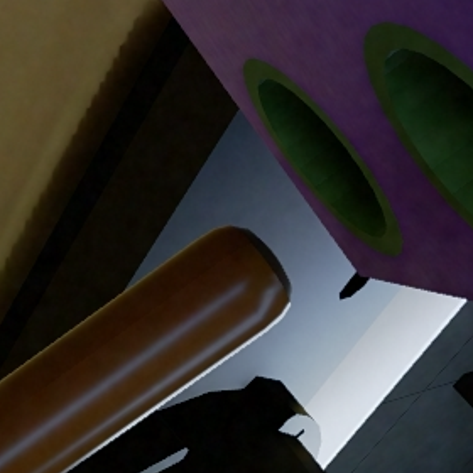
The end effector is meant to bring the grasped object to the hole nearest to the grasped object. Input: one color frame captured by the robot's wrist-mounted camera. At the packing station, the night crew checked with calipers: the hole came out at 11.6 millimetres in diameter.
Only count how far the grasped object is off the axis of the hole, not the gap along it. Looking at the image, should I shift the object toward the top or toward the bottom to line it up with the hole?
Shift it toward the top of the image.
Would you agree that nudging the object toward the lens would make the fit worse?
No
